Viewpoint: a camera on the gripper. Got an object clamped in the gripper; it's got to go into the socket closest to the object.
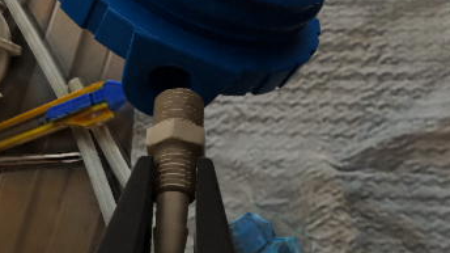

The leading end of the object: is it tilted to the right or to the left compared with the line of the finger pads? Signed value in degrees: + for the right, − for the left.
0

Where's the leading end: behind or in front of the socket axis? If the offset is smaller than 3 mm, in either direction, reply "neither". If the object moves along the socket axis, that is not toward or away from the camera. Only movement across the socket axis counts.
In front

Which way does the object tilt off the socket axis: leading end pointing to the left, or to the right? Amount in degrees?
1 degree right

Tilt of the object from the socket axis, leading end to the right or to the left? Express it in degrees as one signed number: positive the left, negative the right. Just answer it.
-1

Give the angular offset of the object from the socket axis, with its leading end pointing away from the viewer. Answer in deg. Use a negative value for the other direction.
-8

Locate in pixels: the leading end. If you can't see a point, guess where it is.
(179, 102)

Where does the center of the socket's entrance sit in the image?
(168, 87)

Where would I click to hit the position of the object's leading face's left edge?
(154, 100)

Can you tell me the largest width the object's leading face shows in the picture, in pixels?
50

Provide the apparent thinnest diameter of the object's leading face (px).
31

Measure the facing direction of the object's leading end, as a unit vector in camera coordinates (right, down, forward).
[-0.02, -0.75, 0.66]

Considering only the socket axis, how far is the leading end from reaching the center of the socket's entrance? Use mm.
14.5 mm

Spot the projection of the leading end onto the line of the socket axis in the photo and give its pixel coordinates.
(166, 122)

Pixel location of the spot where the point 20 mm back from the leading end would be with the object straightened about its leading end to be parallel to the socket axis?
(176, 159)

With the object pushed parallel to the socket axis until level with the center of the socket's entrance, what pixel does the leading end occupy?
(181, 67)
